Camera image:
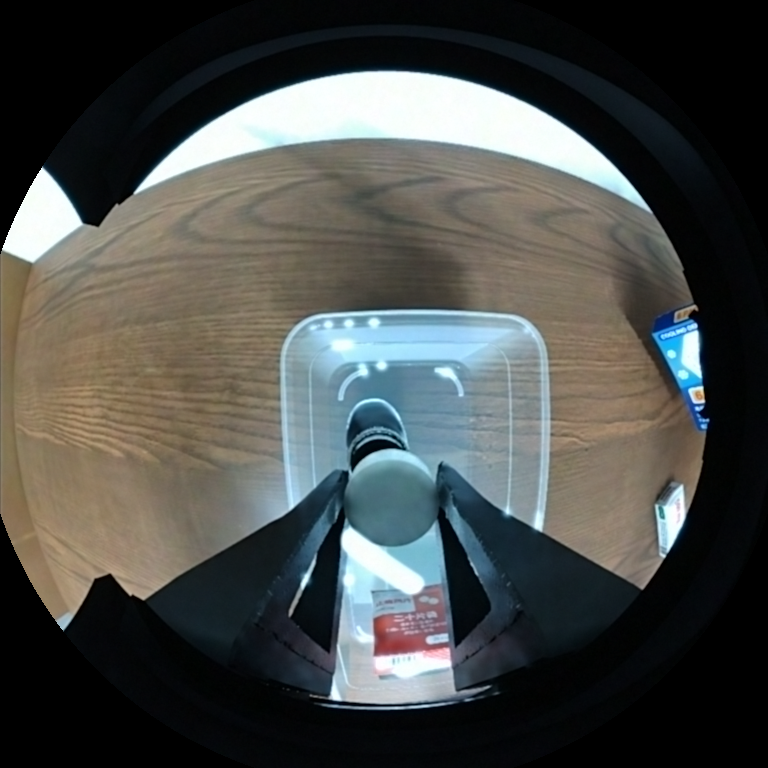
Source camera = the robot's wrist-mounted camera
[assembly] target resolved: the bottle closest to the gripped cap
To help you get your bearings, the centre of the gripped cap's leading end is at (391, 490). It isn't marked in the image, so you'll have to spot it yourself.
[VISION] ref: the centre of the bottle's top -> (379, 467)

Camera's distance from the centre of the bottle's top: 11.7 cm
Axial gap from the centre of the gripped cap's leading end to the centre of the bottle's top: 20.6 mm
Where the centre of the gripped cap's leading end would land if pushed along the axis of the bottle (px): (387, 474)
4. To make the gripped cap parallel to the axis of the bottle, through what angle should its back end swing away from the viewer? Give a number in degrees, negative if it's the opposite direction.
2
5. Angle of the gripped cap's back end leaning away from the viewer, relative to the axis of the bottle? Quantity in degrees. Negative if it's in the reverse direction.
-2
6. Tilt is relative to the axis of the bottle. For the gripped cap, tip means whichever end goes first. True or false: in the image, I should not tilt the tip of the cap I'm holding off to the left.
False
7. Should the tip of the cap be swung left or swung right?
It should be swung left.
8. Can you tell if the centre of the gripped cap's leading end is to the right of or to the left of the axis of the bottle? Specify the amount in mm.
2.7 mm right
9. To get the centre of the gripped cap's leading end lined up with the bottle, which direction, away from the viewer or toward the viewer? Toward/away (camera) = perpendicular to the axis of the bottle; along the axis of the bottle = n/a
Toward
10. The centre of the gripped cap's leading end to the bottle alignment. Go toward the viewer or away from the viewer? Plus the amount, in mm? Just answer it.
3.5 mm toward
